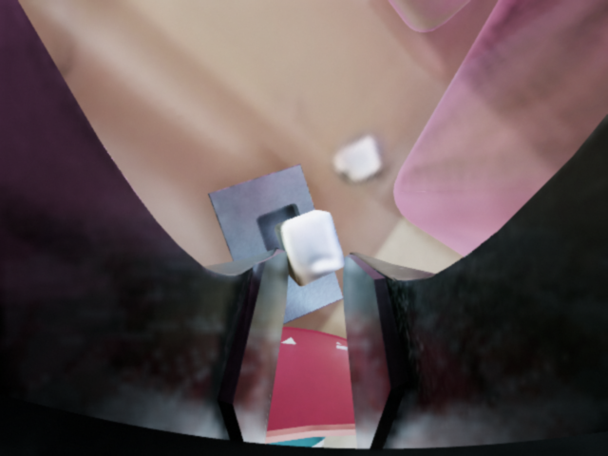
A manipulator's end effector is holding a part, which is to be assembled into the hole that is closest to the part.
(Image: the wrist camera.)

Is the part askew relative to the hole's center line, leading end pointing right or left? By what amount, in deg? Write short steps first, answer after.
Leading end at [304, 243]
10 mm back along its center line: [311, 247]
If it were straight, that would be at [311, 246]
The difference has a component of 0.2 px left
At about 2.64 px/mm, that's 0.2 / 2.64 = 0.1 mm
Its back end leans asin(0.1 / 10) = 1° that way, so its leading end points right
Final answer: right, 1°

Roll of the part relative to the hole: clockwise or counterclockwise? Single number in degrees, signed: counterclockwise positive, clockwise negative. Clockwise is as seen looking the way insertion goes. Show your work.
Across its leading end, its midline runs from [281, 251] to [326, 235]
Matched to the hole, that would run from [281, 252] to [326, 235]
So it's rolled about 1° clockwise
Final answer: -1

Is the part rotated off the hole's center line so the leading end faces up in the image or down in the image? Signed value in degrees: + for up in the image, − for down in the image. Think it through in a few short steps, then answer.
Leading end at [304, 243]
10 mm back along its center line: [311, 247]
If it were straight, that would be at [311, 246]
The difference has a component of 0.1 px down in the image
At about 2.72 px/mm, that's 0.1 / 2.72 = 0.0 mm
Its back end leans asin(0.0 / 10) = 0° that way
Final answer: 0

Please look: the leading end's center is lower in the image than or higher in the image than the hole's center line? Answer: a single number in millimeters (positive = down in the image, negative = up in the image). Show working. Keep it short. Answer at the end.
Leading end at [304, 243], hole at [283, 233]
Gap along the axis ≈ 24.7 mm
Pushed straight in, it lands at [290, 236]
Its miss has a component of 3.7 px down in the image
Scale that way ≈ 2.14 px/mm
Offset = 3.7 / 2.14 = 1.7 mm
Final answer: 1.7

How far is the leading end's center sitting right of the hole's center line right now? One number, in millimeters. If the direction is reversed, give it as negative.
3.4

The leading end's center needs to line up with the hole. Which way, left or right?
left
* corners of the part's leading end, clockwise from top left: [272, 224], [318, 208], [334, 261], [290, 278]
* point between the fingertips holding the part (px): [314, 248]
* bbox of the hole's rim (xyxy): [254, 202, 311, 264]
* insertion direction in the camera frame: [-0.25, -0.08, 0.96]
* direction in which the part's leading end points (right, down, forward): [-0.25, -0.08, 0.97]
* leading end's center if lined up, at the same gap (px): [296, 239]
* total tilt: 0°
